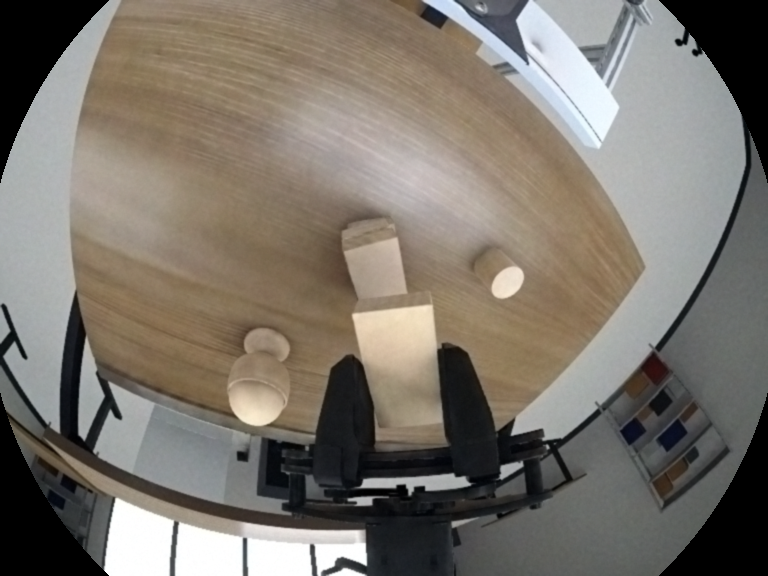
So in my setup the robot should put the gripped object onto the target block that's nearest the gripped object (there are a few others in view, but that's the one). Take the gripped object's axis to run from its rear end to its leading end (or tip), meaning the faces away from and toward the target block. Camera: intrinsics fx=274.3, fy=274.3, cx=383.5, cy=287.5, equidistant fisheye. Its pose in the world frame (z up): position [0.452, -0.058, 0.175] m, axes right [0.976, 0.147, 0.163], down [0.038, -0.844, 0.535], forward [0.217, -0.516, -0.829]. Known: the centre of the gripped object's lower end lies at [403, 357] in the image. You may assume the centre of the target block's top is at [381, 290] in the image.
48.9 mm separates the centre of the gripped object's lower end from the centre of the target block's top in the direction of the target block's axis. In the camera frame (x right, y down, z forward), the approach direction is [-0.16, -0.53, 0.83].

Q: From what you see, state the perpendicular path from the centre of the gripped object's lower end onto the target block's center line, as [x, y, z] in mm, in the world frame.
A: [-3.1, 4.2, 0.0]
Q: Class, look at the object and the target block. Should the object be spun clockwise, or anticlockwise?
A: anticlockwise
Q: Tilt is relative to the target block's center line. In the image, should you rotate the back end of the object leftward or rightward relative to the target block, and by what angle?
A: Rightward, 10°
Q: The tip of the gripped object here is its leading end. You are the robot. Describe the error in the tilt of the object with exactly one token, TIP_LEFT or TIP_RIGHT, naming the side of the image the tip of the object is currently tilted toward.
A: TIP_RIGHT
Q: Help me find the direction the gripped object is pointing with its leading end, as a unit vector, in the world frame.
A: [0.28, -0.21, -0.94]
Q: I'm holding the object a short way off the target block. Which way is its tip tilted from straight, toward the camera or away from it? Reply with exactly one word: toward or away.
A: away
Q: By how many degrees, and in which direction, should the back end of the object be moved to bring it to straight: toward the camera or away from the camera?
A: 18°, away from the camera
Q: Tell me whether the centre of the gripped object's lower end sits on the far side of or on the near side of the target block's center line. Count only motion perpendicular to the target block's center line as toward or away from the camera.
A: far side
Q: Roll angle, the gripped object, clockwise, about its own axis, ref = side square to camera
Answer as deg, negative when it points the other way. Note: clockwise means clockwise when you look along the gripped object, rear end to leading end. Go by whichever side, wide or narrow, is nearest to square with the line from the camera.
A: -10
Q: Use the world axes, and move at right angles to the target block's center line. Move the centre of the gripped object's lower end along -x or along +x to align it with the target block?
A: -x
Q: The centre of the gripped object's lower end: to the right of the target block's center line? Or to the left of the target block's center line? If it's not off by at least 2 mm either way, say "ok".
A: ok
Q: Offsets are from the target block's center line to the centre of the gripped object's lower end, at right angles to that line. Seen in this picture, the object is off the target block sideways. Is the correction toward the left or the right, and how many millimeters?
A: Toward the left, 1.3 mm
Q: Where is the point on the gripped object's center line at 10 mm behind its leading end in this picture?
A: [402, 370]
